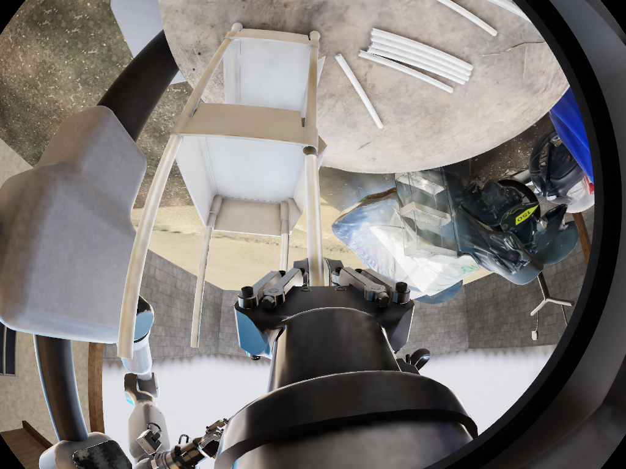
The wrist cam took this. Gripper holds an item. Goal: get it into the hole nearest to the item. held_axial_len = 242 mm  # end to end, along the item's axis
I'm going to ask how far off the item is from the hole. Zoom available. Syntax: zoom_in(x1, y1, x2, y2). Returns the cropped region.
zoom_in(270, 120, 370, 220)
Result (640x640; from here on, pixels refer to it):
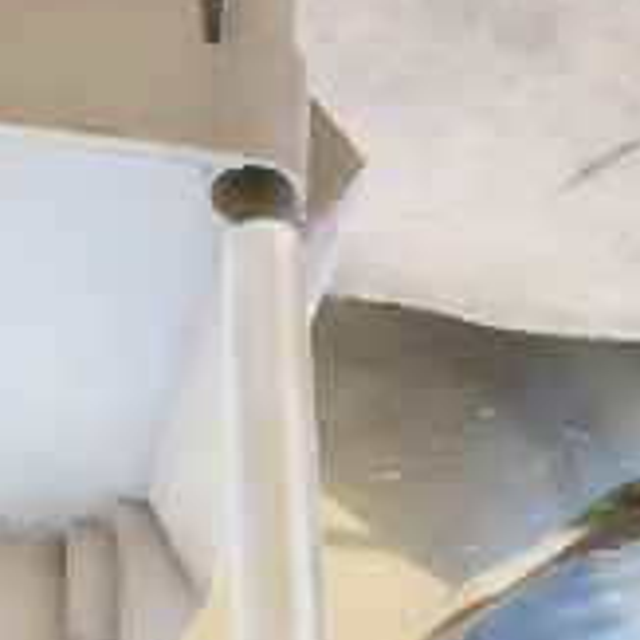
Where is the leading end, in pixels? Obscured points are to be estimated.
[263, 244]
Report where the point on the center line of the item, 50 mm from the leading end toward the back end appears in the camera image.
[273, 484]
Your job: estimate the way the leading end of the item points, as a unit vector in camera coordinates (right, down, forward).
[-0.04, -0.92, 0.40]
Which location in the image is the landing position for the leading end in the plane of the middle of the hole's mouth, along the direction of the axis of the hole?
[263, 231]
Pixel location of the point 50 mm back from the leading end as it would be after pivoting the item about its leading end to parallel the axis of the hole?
[255, 486]
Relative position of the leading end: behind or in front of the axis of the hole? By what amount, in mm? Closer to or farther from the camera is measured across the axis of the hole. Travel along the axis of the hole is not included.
behind, 9.7 mm
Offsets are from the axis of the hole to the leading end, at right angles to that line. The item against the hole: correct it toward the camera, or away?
toward the camera
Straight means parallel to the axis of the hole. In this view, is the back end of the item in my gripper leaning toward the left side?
No
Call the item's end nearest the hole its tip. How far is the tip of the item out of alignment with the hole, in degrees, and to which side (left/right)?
3 degrees, left
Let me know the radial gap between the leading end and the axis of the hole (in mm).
9.9 mm
